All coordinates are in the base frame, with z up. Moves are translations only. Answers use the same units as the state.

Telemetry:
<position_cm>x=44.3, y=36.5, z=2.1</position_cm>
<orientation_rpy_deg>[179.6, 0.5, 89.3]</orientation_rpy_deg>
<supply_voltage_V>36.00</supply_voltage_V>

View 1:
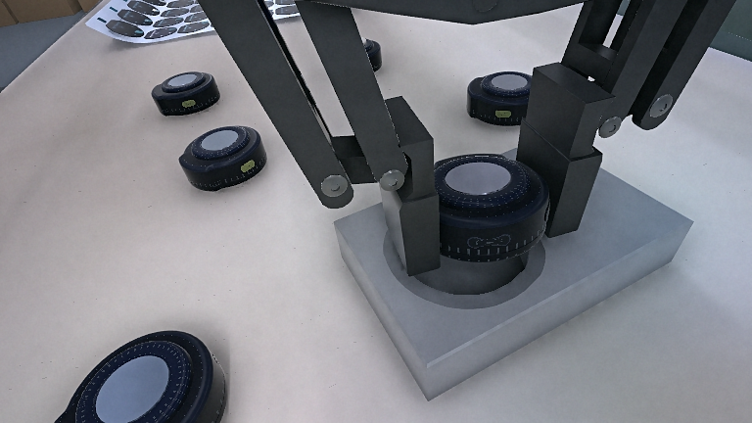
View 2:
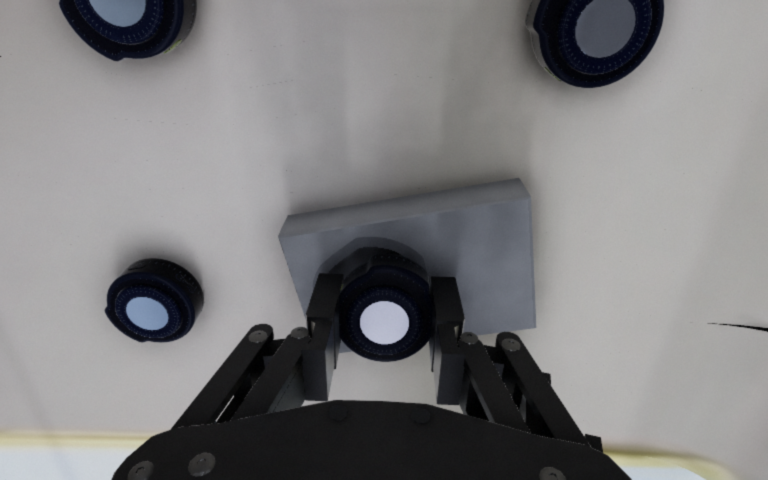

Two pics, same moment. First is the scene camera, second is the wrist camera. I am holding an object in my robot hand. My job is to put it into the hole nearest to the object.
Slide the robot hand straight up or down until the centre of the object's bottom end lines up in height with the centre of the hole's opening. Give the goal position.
x=44.3, y=36.5, z=1.6
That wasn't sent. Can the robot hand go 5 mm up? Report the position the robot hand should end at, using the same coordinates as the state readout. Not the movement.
x=44.3, y=36.5, z=2.6
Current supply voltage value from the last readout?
36.00 V
